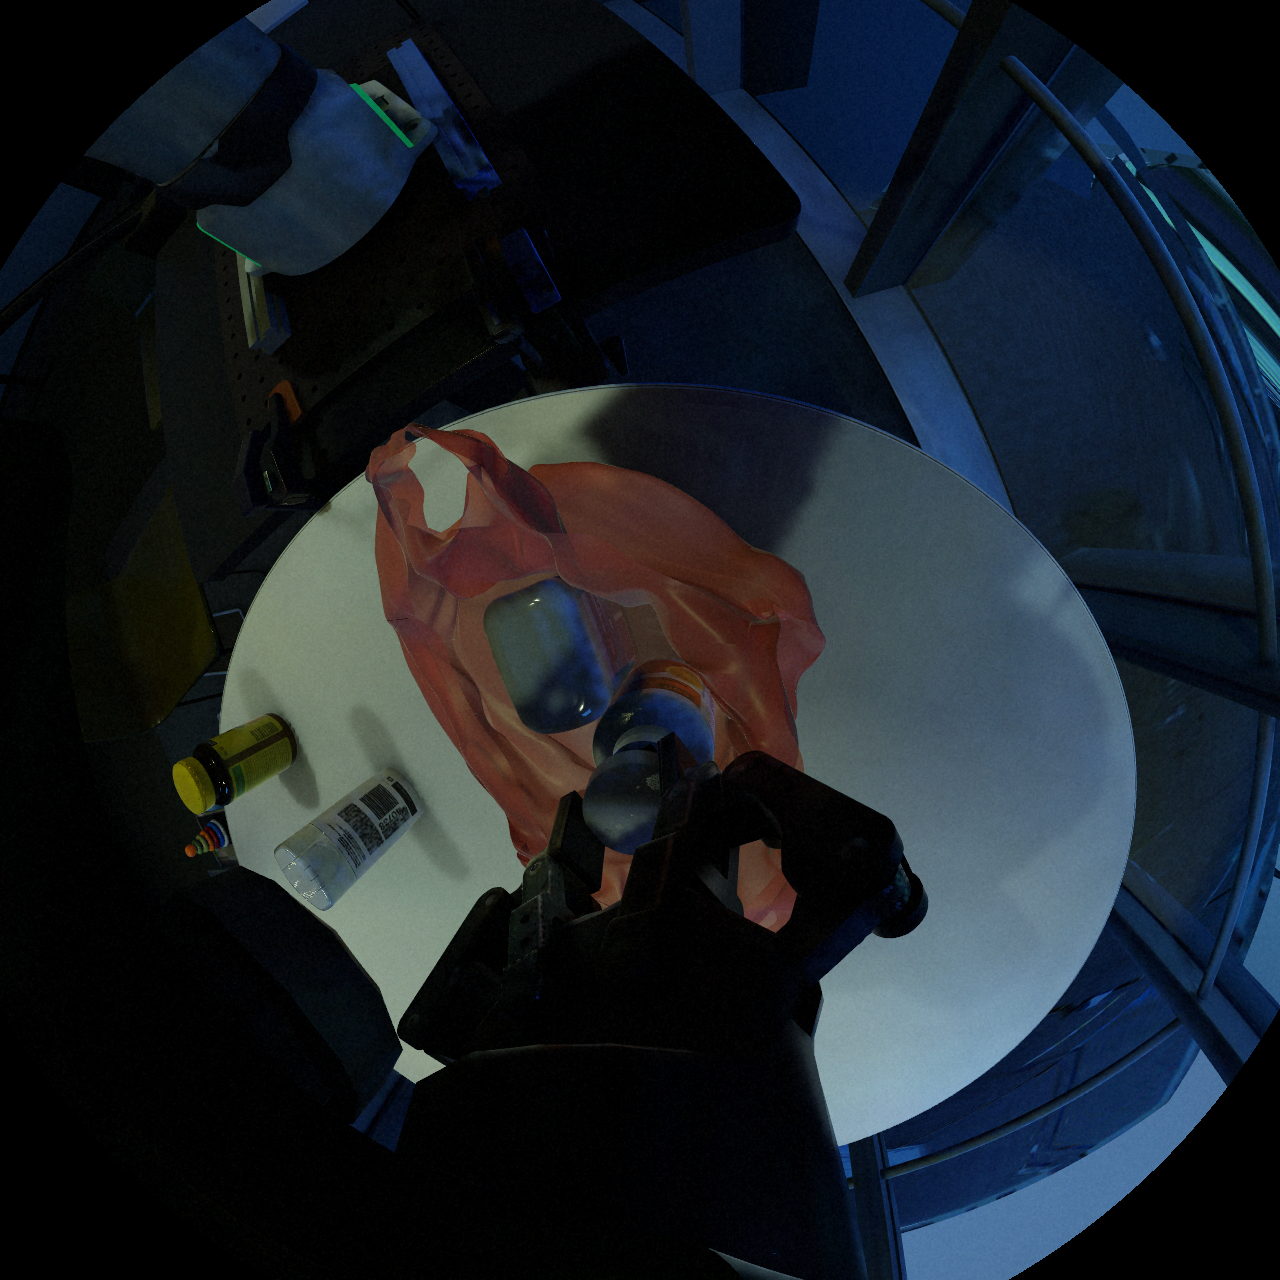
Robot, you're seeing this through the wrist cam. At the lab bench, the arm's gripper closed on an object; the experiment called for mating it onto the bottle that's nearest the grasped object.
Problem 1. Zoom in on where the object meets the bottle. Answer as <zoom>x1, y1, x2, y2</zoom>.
<zoom>560, 710, 730, 880</zoom>
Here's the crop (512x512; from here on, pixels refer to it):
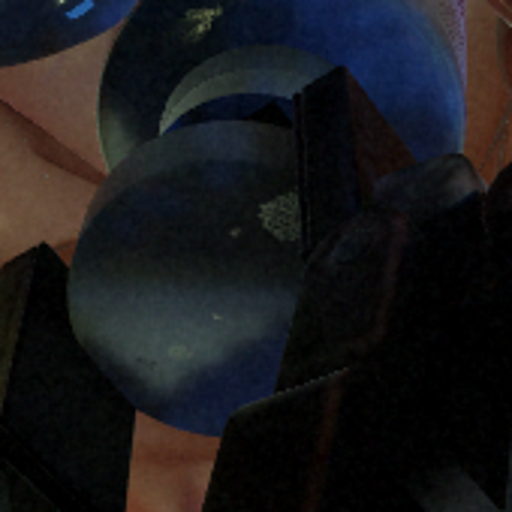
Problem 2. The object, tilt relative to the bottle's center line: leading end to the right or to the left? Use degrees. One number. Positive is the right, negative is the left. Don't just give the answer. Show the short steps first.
Leading end at (236, 262)
10 mm back along its center line: (232, 304)
If it were straight, that would be at (224, 303)
The difference has a component of 8.0 px to the right
At about 8.44 px/mm, that's 8.0 / 8.44 = 0.9 mm
Its rear end leans asin(0.9 / 10) = 5° that way, so its leading end points to the left
So: -5
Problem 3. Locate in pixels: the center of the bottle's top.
(257, 197)
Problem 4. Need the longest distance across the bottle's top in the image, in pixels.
231 px
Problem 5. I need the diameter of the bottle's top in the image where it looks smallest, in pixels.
199 px
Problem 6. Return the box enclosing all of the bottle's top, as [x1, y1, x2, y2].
[143, 92, 372, 295]
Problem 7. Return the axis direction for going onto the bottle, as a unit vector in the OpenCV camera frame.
[0.14, -0.20, 0.97]
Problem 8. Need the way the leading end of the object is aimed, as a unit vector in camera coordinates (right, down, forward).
[0.05, -0.21, 0.98]
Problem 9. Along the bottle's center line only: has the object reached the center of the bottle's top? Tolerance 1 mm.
no
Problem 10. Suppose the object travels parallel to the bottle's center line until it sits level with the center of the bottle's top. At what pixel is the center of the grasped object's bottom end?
(256, 196)
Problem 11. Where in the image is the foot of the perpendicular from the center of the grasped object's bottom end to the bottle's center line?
(237, 263)
